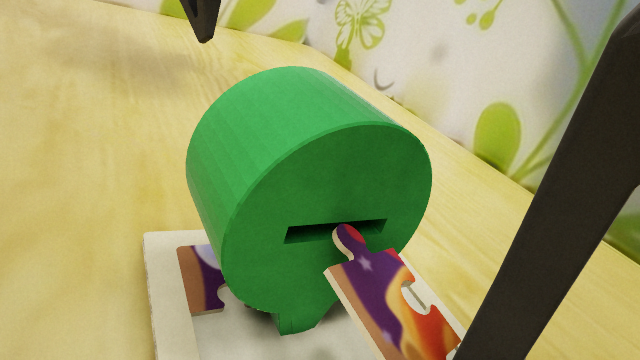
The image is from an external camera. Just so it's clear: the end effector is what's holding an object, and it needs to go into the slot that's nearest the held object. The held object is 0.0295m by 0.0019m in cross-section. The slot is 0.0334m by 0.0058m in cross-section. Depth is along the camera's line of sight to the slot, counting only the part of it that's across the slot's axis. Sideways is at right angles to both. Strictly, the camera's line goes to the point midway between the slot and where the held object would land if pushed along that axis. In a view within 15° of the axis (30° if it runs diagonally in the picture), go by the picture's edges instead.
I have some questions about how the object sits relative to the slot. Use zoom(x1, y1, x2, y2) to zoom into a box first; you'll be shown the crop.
zoom(280, 80, 560, 360)
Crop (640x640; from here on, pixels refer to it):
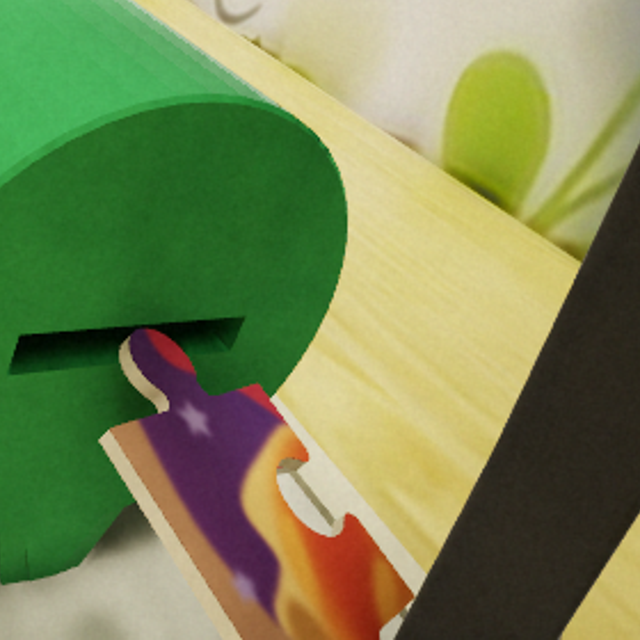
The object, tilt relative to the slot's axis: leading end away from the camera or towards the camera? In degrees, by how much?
Towards, 20°
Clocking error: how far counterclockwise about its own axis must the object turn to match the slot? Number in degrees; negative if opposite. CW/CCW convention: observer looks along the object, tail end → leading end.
11
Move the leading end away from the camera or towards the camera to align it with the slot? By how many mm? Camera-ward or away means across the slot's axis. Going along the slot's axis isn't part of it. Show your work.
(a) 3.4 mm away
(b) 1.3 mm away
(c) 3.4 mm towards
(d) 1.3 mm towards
Leading end at [135, 333], slot at [135, 343]
Gap along the axis ≈ 1.5 mm
Pushed straight in, it lands at [129, 326]
Its miss has a component of 17.3 px towards the camera
Scale that way ≈ 5.16 px/mm
Offset = 17.3 / 5.16 = 3.4 mm
Answer: a
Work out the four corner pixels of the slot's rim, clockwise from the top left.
[19, 335], [246, 316], [230, 351], [6, 375]
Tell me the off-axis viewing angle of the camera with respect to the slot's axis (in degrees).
53°
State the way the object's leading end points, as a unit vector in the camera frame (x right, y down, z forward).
[-0.52, -0.74, 0.42]
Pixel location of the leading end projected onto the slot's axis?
[141, 351]
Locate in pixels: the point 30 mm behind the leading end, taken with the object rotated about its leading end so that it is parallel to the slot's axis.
[294, 532]
